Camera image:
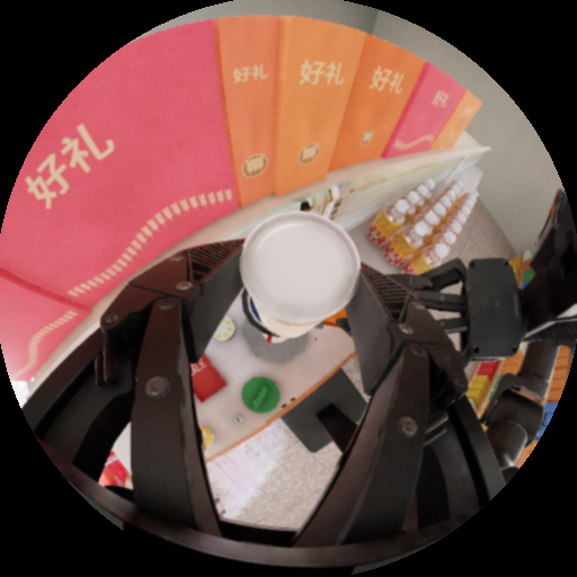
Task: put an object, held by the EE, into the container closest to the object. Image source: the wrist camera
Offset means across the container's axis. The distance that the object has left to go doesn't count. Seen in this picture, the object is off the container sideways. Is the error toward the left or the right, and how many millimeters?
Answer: Toward the right, 9 mm

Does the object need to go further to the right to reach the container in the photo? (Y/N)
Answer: N

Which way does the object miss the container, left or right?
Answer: right

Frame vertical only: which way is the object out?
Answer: Toward the bottom
